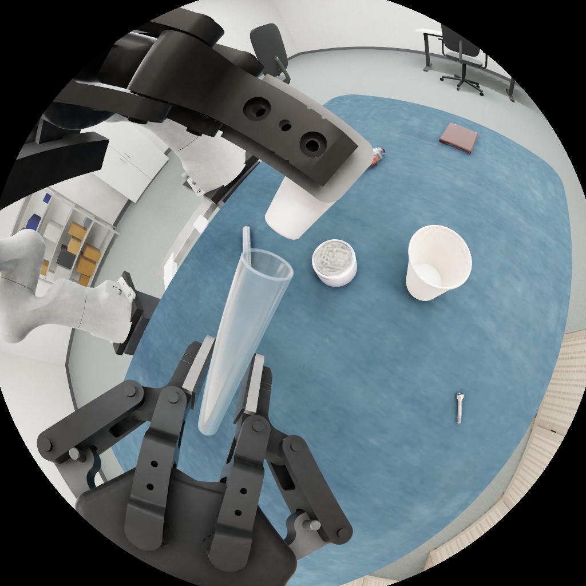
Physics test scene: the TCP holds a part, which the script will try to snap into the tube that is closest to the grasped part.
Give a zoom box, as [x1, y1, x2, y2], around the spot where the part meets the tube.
[170, 170, 320, 320]
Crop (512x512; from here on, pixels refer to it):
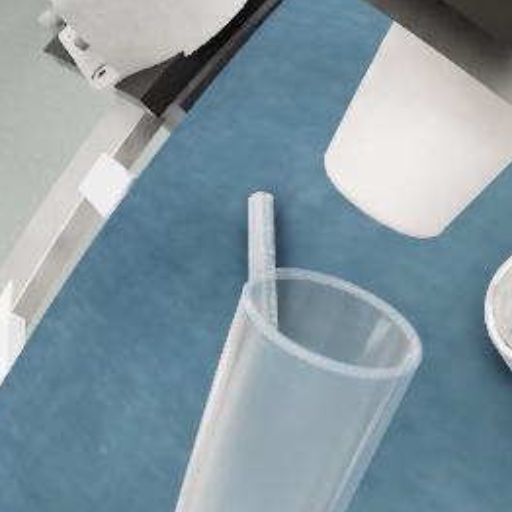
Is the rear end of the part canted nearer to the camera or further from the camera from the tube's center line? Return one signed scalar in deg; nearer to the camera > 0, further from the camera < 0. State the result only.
3.6
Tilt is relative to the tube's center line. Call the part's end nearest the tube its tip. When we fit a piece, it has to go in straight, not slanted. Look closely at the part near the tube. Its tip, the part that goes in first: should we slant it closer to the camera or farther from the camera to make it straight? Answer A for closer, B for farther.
A
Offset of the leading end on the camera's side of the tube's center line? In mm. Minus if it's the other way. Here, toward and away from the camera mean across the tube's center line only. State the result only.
-5.2
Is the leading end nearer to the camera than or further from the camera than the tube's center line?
further
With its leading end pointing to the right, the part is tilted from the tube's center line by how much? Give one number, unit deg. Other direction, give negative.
-10.8
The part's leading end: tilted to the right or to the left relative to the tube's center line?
left
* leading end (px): x=380, y=196
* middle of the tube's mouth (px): x=336, y=314
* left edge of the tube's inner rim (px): x=257, y=282
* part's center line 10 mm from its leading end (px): x=433, y=123
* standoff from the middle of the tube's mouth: 12.9 mm
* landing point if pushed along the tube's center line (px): x=338, y=295
